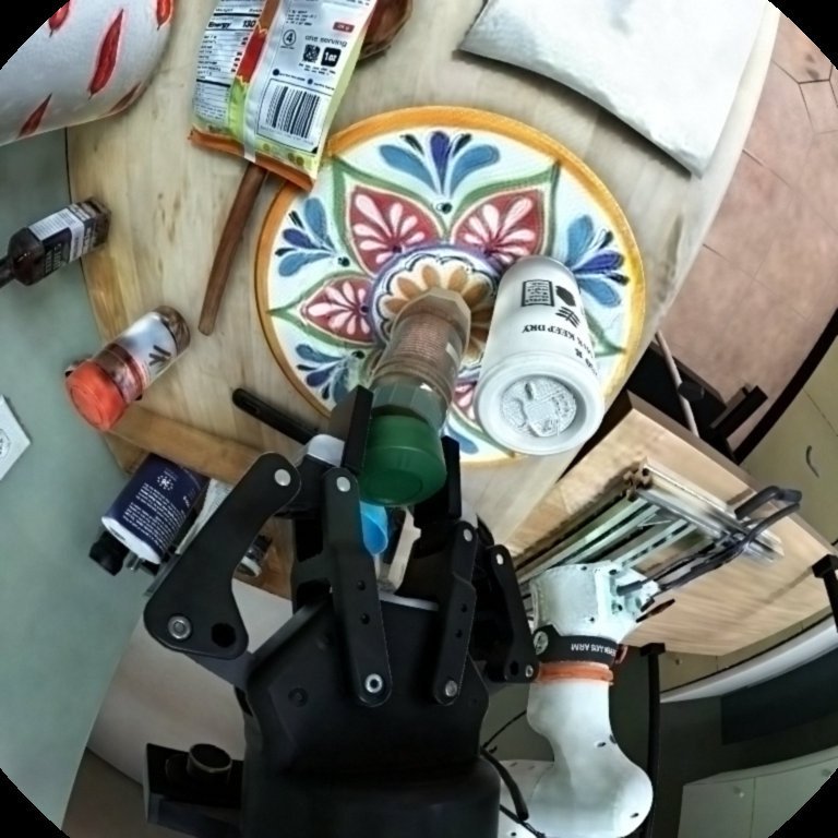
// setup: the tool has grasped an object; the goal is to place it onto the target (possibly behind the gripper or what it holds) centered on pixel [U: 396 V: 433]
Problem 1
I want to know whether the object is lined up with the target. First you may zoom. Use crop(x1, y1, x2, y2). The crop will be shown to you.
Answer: crop(340, 370, 500, 530)
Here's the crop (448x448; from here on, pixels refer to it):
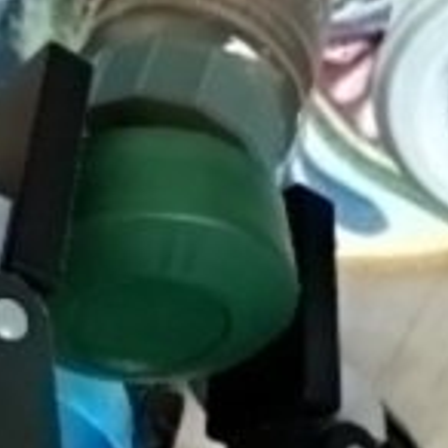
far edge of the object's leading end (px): [119, 300]
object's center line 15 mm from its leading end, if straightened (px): [119, 301]

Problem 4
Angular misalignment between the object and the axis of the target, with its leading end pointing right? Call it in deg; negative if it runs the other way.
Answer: -15

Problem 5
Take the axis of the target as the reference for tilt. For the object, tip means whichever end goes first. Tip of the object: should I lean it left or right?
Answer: Right.
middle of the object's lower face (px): [146, 222]

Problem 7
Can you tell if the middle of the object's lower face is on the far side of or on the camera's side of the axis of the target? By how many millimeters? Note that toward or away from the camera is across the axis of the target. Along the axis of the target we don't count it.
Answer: far side, 0.1 mm
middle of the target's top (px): [158, 177]
